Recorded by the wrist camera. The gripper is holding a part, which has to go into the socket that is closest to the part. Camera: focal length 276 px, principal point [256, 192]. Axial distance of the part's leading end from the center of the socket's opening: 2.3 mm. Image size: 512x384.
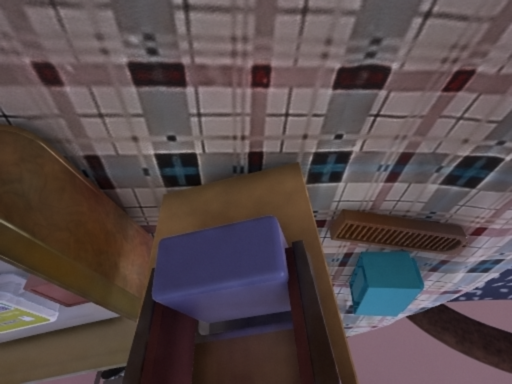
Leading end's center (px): [250, 291]
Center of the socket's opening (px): [251, 294]
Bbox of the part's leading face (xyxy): [205, 259, 302, 324]
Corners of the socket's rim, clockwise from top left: [201, 275], [299, 256], [311, 317], [197, 336]
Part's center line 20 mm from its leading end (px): [235, 276]
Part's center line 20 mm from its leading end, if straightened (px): [235, 269]
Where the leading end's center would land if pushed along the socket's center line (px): [252, 293]

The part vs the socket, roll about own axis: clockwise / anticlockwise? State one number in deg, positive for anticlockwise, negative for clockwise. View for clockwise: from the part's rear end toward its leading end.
-1

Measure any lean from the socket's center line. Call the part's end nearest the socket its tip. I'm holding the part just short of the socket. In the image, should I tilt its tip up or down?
Down

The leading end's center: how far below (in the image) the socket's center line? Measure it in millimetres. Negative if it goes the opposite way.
-0.3

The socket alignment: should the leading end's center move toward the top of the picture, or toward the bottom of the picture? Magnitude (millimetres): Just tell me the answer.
0.3 mm down

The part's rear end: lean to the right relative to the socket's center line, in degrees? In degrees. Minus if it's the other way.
0
